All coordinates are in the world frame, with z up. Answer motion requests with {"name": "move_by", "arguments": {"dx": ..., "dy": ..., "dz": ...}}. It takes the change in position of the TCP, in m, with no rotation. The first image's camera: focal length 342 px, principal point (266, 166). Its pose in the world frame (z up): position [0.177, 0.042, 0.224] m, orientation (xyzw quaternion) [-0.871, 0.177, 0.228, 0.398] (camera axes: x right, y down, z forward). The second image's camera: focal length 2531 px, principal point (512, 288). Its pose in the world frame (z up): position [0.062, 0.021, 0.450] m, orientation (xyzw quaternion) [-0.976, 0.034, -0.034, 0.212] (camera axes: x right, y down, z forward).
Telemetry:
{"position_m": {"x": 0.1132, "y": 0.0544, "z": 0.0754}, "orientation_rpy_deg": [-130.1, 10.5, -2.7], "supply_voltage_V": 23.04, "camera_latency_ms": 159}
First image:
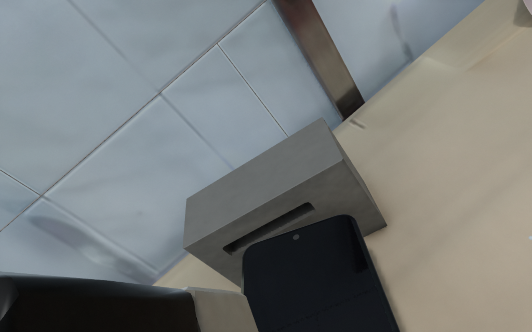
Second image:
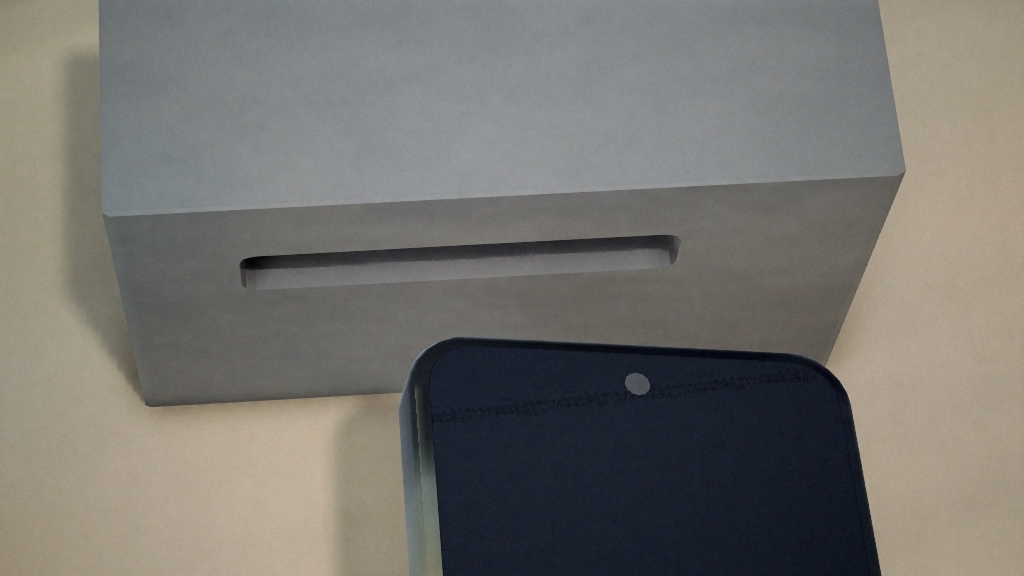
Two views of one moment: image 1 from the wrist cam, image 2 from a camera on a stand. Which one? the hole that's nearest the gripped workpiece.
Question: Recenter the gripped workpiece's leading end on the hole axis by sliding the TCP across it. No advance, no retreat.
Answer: {"name": "move_by", "arguments": {"dx": -0.0255, "dy": 0.0000, "dz": -0.0084}}

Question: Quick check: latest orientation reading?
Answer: [-130.1, 10.5, -2.7]
